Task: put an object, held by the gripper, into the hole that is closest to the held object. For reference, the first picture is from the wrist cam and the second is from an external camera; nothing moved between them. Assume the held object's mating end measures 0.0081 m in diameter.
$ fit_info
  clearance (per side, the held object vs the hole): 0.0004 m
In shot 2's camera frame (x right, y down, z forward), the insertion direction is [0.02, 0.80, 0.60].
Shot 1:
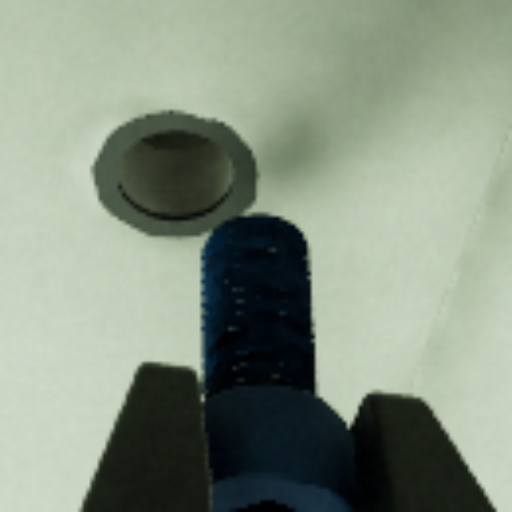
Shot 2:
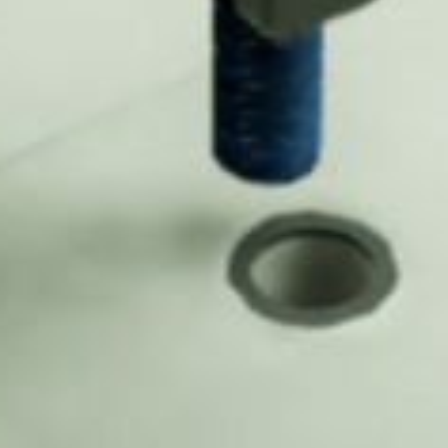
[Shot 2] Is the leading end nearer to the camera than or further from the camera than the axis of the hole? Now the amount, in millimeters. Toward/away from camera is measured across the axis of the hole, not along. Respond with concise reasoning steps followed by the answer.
Shot 2: leading end at (266, 154), hole at (312, 268)
Shot 1: leading end at (255, 248), hole at (175, 176)
Let g be the gap along the axis, d the offset away from shot 2's camera, and s the offset to the right in shot 2
s ≈ -3.4 mm
In shot 2 it looks 8.4 mm out along the axis: 0.76 g + 0.66 d = 8.4
In shot 1 it looks 6.1 mm across the axis (right is positive): 0.67 d - 0.74 s = 6.1
Solving: g = 6.4 mm, d = 5.3 mm
Answer: 5.3 mm further
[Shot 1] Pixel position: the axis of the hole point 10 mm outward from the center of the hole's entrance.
(175, 263)
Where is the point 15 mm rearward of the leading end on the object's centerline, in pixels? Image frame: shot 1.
(260, 393)
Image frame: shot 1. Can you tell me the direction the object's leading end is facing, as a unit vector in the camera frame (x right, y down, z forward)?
[-0.04, -0.57, 0.82]
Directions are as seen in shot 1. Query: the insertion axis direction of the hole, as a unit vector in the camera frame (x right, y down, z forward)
[-0.04, -0.56, 0.83]
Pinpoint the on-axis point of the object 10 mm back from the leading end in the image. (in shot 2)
(267, 48)
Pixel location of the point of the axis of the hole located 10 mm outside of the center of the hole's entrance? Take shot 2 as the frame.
(312, 164)
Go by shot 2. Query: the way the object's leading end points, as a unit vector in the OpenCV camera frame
[0.01, 0.80, 0.59]
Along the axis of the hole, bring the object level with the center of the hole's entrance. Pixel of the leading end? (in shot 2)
(267, 221)
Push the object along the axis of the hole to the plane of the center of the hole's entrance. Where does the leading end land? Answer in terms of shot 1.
(253, 192)
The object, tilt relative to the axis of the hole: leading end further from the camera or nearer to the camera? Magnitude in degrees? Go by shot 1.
1° nearer
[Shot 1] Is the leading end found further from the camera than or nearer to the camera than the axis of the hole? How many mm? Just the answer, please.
1.8 mm further
